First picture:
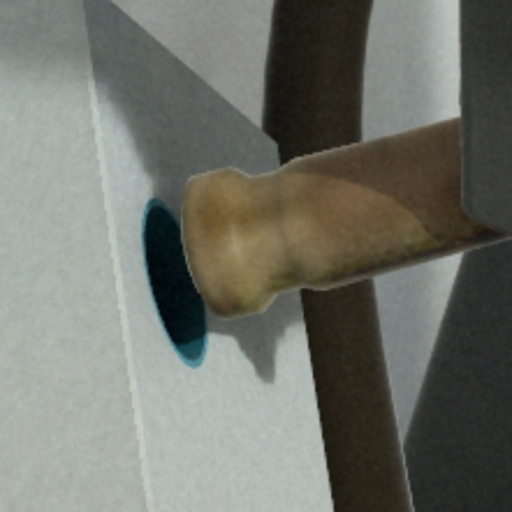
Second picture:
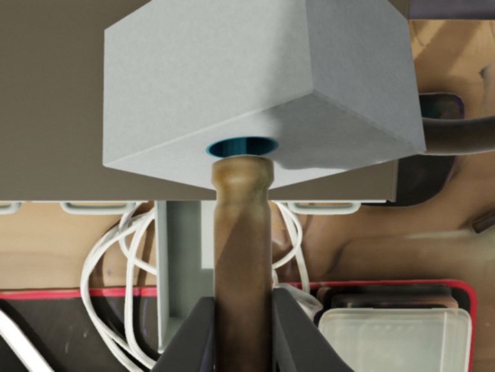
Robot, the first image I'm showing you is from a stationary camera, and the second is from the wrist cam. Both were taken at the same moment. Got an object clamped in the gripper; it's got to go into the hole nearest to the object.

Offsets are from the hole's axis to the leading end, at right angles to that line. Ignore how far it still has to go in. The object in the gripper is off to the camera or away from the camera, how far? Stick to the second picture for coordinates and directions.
To the camera, 3 mm.
